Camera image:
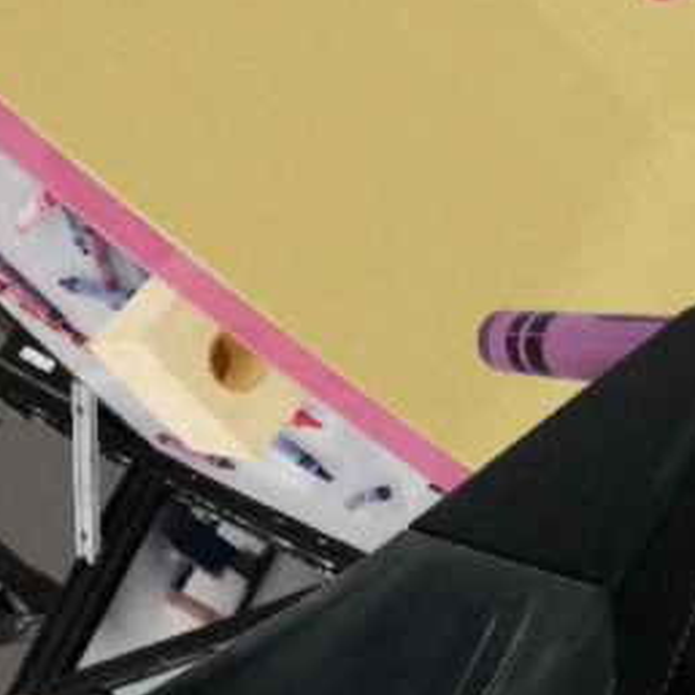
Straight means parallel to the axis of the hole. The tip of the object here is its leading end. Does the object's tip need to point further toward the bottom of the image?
Yes
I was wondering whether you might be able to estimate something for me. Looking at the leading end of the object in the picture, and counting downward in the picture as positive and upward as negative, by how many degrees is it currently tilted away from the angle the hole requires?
-5°
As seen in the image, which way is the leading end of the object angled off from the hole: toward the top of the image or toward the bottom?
top
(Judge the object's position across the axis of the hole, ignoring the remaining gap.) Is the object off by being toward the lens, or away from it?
Away from the lens, 2 mm.
